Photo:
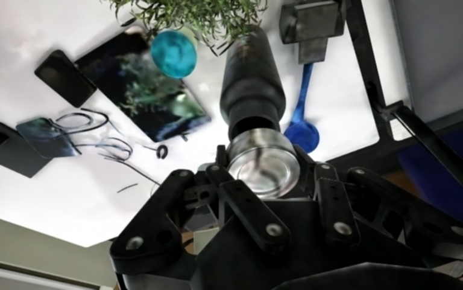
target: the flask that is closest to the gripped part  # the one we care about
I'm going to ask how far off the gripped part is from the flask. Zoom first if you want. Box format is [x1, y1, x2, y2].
[210, 70, 320, 180]
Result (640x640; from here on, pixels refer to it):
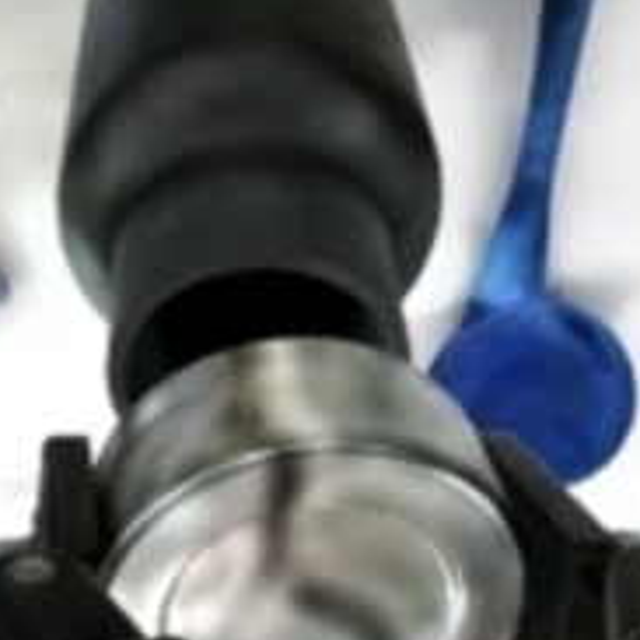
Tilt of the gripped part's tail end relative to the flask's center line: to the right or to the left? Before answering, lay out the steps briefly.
Leading end at (281, 507)
20 mm back along its center line: (306, 606)
If it were straight, that would be at (291, 621)
The difference has a component of 16.1 px to the right
At about 7.86 px/mm, that's 16.1 / 7.86 = 2.0 mm
Its tail end leans asin(2.0 / 20) = 6° that way, so its leading end points to the left
=> Right
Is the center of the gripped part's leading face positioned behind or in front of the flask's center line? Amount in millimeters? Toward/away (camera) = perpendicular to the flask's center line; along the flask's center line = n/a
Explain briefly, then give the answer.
Leading end at (281, 507), flask at (257, 379)
Gap along the axis ≈ 26.8 mm
Pushed straight on, it lands at (271, 382)
Its miss has a component of 4.2 px away from the viewer
Scale that way ≈ 4.8 px/mm
Offset = 4.2 / 4.8 = 0.9 mm
=> Behind, 0.9 mm
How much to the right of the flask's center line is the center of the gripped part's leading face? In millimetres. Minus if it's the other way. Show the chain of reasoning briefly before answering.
Leading end at (281, 507), flask at (257, 379)
Gap along the axis ≈ 26.8 mm
Pushed straight on, it lands at (271, 382)
Its miss has a component of 14.1 px to the right
Scale that way ≈ 6.36 px/mm
Offset = 14.1 / 6.36 = 2.2 mm
=> 2.2
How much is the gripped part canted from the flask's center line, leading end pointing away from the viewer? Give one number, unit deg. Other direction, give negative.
7
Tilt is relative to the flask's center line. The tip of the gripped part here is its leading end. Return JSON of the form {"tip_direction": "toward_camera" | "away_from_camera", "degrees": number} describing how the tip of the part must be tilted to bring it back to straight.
{"tip_direction": "toward_camera", "degrees": 7}
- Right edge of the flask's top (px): (413, 367)
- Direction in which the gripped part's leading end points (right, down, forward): [-0.05, -0.58, 0.81]
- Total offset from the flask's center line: 2.4 mm
